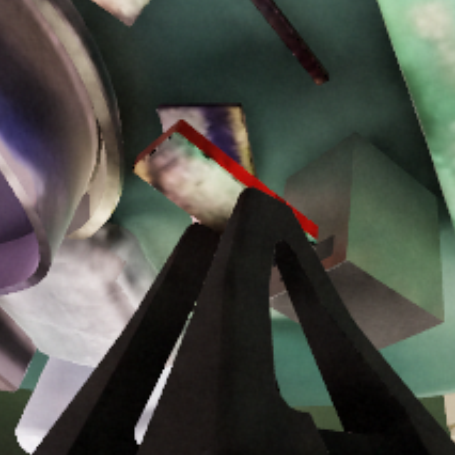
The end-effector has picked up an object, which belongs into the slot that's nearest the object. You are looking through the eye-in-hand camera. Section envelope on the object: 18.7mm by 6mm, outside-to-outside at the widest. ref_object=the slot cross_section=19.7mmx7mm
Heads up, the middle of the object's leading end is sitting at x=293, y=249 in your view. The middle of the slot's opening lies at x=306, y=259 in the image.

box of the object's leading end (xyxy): [267, 226, 320, 271]
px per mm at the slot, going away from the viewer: 1.9
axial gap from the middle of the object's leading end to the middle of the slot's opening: 4 mm
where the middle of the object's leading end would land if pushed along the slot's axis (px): x=304, y=256
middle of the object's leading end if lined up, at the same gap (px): x=295, y=251
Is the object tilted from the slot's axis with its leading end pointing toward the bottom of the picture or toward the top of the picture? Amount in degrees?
2° down
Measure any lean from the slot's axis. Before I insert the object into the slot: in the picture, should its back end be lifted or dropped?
Dropped
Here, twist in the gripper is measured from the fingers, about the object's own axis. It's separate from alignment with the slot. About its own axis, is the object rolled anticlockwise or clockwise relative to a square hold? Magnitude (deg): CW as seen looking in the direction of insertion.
0°
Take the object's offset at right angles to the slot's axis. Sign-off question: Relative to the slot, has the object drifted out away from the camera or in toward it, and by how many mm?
Out away from the camera, 2 mm
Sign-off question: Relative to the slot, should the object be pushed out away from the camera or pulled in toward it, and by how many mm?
In toward the camera, 2 mm
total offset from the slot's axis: 2 mm
